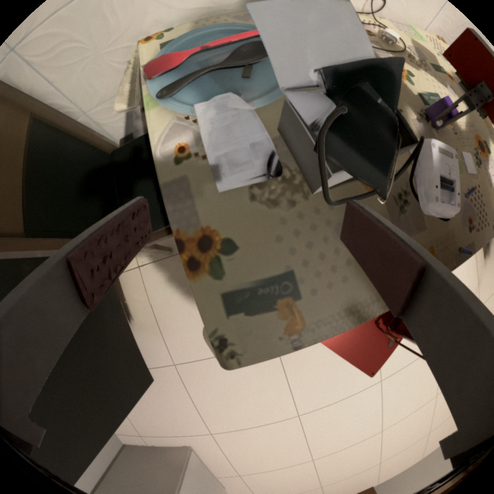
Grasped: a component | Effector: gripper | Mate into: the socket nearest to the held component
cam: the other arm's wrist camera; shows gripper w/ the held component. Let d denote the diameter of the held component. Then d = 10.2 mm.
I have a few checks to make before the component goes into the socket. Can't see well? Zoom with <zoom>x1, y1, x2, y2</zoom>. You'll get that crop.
<zoom>380, 70, 480, 170</zoom>
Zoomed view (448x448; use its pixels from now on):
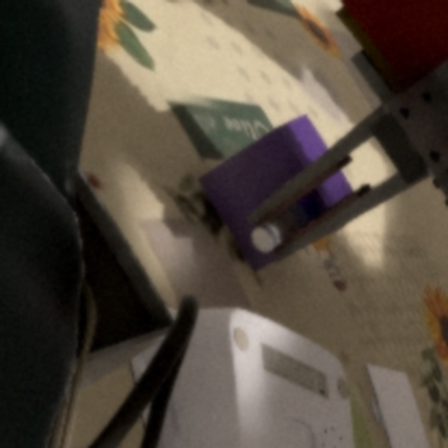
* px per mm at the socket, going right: 2.4
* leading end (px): (298, 212)
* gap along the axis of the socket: 2.4 mm
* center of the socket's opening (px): (308, 210)
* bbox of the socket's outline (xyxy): [297, 198, 319, 223]
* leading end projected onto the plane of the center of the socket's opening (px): (300, 211)

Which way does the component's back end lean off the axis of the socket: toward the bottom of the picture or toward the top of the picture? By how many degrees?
down, 2°
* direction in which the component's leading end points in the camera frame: [0.82, -0.57, -0.02]

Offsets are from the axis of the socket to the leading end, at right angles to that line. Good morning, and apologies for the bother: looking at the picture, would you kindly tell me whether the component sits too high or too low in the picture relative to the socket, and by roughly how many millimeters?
Too low, by 4.3 mm

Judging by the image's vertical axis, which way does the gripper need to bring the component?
Up
